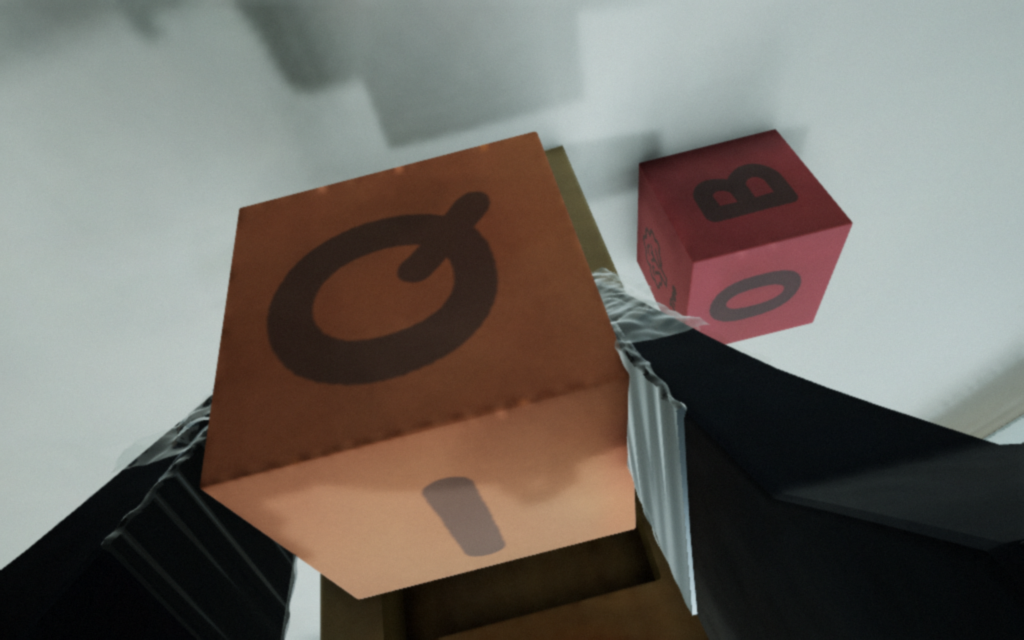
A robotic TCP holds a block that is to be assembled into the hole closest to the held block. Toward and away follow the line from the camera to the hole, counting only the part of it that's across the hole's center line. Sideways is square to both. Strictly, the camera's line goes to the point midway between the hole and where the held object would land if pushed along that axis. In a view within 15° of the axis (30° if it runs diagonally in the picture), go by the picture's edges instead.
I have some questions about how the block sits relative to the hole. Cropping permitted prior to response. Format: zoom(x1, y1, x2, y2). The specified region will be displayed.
zoom(120, 60, 700, 640)
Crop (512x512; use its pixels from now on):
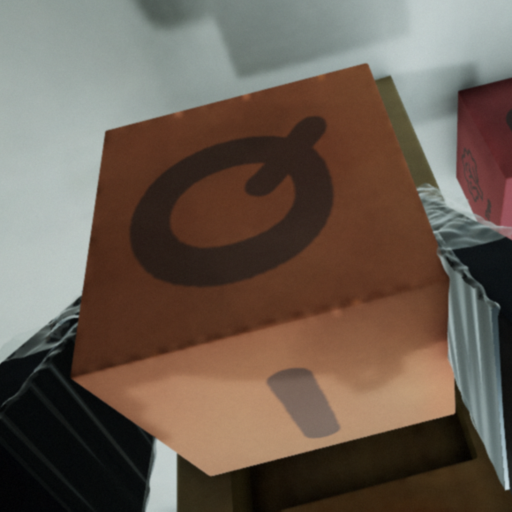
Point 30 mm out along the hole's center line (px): [302, 317]
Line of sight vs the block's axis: 30°
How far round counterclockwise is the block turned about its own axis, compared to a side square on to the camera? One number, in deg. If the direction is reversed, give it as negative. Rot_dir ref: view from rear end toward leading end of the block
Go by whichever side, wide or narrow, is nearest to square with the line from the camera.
-13
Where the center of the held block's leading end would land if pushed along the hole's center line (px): [328, 365]
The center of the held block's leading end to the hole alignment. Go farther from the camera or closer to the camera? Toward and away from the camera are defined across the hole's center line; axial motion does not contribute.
Closer
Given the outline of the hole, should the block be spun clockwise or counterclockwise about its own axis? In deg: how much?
0°
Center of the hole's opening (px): [332, 374]
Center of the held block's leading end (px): [313, 335]
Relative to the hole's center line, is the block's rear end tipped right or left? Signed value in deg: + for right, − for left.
1
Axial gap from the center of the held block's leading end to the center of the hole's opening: 16.8 mm
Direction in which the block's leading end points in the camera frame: [0.17, 0.61, 0.77]
